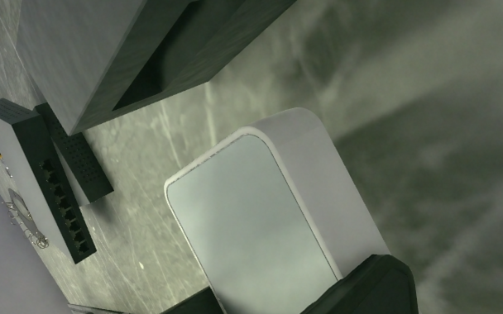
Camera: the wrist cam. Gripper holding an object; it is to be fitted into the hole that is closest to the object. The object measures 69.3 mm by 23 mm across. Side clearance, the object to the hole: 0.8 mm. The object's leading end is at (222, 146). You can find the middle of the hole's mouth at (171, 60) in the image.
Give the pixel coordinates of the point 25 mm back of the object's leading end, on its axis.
(255, 211)

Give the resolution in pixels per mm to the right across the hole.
3.0

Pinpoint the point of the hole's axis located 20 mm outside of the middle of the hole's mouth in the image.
(201, 112)

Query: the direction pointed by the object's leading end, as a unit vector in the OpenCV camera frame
[-0.46, -0.89, 0.01]

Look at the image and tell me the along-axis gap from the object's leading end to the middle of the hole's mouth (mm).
33.7

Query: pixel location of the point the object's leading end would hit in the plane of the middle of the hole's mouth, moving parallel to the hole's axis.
(172, 59)

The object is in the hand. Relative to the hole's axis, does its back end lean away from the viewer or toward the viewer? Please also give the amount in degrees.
5° toward

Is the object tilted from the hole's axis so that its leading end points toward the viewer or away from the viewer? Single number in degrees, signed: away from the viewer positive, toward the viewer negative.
5

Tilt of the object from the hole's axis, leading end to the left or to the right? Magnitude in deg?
3° right

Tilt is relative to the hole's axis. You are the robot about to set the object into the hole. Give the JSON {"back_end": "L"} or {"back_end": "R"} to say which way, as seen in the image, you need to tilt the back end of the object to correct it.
{"back_end": "R"}

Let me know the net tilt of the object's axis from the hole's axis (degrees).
5

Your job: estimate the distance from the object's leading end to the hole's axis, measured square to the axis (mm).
0.4
